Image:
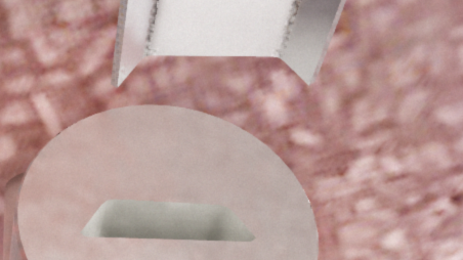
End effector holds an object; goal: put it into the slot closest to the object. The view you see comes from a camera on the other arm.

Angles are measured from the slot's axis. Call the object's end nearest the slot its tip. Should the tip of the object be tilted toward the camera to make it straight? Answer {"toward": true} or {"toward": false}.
{"toward": true}
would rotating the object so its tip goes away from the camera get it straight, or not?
no
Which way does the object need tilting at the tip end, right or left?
Left
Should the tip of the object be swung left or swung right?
It should be swung left.
